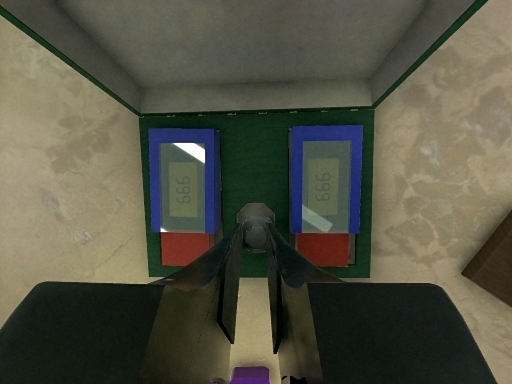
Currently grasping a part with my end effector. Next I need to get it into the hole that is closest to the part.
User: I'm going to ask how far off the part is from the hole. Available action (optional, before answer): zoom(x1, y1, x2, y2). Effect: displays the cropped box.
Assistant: zoom(230, 190, 330, 290)
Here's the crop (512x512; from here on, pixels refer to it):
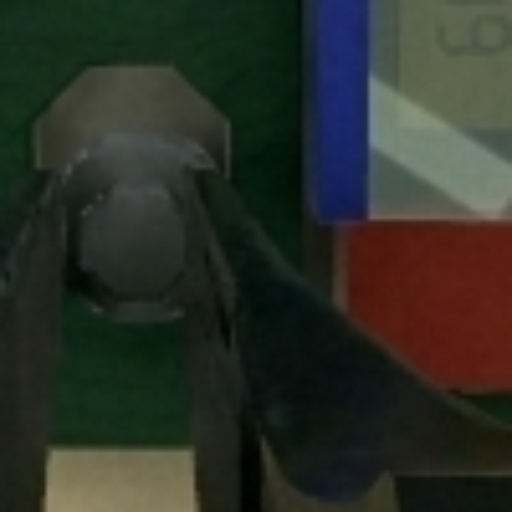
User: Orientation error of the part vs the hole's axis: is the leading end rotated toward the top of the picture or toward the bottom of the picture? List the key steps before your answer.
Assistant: Leading end at (143, 216)
20 mm back along its center line: (139, 235)
If it were straight, that would be at (136, 258)
The difference has a component of 23.3 px toward the top of the picture
At about 7.63 px/mm, that's 23.3 / 7.63 = 3.1 mm
Its back end leans asin(3.1 / 20) = 9° that way, so its leading end points toward the bottom of the picture
Answer: down
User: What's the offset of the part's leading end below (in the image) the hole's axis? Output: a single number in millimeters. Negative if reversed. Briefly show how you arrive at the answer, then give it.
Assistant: Leading end at (143, 216), hole at (130, 163)
Gap along the axis ≈ 3.0 mm
Pushed straight in, it lands at (143, 211)
Its miss has a component of 47.3 px toward the bottom of the picture
Scale that way ≈ 6.63 px/mm
Offset = 47.3 / 6.63 = 7.1 mm
Answer: 7.1
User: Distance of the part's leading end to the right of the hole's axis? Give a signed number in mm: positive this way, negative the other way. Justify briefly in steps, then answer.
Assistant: Leading end at (143, 216), hole at (130, 163)
Gap along the axis ≈ 3.0 mm
Pushed straight in, it lands at (143, 211)
Its miss has a component of 13.5 px to the right
Scale that way ≈ 6.74 px/mm
Offset = 13.5 / 6.74 = 2.0 mm
Answer: 2.0
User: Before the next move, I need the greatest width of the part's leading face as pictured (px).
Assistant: 180 px
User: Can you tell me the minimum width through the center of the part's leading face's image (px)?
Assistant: 177 px
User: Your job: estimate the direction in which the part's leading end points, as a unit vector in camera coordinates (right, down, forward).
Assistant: [0.03, 0.07, 1.00]
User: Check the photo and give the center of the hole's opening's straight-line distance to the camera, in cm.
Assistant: 16.8 cm
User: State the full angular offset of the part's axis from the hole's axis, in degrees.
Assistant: 9°
